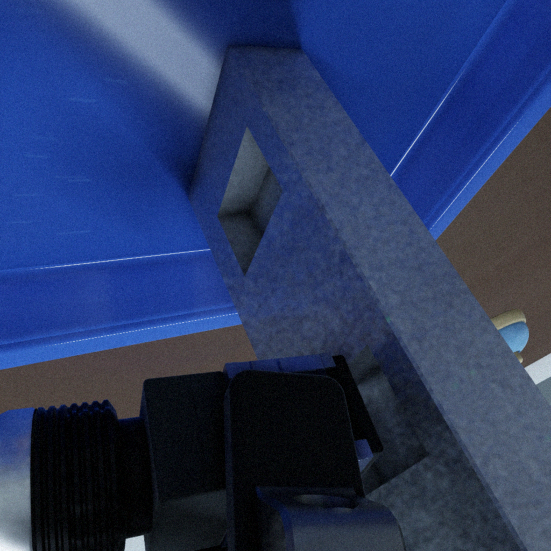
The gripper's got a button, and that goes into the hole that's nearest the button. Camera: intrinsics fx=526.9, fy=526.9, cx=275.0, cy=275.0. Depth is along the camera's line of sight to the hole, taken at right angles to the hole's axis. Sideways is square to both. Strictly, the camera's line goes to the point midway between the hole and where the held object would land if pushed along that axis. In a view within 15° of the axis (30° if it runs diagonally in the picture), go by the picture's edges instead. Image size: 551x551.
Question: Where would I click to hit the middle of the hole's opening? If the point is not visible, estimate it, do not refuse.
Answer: [357, 430]
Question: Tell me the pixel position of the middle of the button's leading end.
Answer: [336, 440]
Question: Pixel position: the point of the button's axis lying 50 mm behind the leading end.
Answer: [96, 480]
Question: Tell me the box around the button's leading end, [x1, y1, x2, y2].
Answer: [299, 352, 386, 519]
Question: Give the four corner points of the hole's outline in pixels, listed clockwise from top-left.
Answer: [367, 343], [428, 455], [349, 506], [306, 412]
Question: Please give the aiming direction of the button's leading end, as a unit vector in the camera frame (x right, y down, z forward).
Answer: [0.93, -0.04, 0.36]
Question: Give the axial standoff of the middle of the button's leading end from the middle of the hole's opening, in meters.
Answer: 0.0046 m
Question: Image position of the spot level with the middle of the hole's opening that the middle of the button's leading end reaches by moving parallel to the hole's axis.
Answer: [352, 433]
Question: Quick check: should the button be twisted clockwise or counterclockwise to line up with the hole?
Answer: clockwise
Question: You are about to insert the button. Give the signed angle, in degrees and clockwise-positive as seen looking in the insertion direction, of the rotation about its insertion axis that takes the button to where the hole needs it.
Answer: +8°
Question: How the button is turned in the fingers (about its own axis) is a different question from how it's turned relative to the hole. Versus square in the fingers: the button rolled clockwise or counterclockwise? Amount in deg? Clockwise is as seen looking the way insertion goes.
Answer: counterclockwise, 1°
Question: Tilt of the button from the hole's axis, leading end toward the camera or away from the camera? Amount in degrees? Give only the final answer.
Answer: toward, 4°
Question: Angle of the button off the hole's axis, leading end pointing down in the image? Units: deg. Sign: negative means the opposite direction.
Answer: 9
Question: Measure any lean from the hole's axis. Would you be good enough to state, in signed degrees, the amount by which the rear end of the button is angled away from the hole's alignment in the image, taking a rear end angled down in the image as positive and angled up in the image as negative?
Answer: -9°
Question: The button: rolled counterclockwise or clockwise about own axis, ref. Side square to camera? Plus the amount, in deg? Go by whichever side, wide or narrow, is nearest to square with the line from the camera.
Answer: counterclockwise, 23°
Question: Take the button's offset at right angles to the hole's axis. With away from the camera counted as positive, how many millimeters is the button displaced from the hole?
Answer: 2.4 mm
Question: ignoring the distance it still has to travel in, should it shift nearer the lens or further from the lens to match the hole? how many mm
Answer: nearer the lens, 2.4 mm
